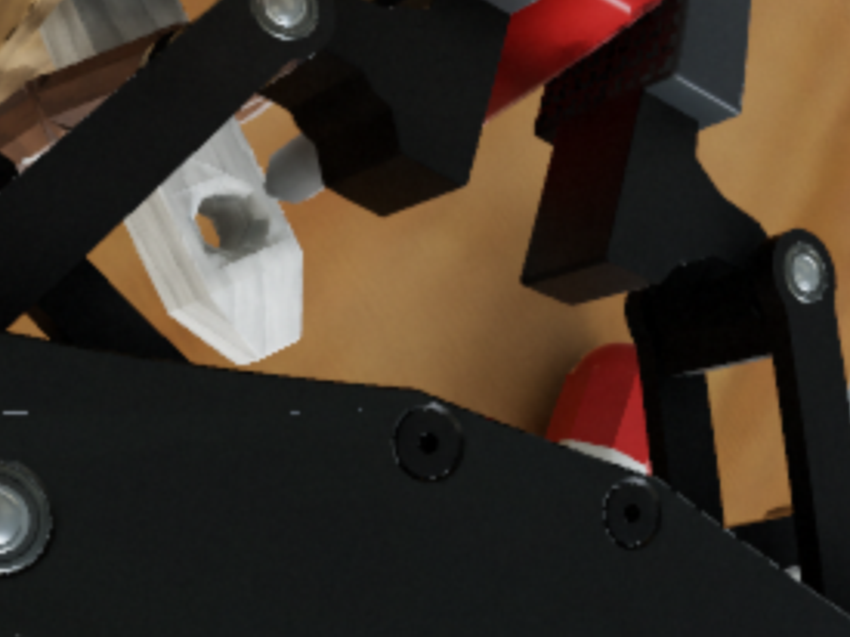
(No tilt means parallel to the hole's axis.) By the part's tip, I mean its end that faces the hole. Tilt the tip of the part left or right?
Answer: Right

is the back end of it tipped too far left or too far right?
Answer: right

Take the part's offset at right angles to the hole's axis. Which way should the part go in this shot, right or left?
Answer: It should go left.

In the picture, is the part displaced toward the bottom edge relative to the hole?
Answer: No

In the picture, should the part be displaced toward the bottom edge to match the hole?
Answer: Yes

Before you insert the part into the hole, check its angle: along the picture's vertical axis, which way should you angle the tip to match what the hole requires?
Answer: Up

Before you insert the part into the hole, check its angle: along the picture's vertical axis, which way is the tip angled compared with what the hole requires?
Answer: Down

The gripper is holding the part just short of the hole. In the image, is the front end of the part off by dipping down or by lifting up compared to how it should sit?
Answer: down
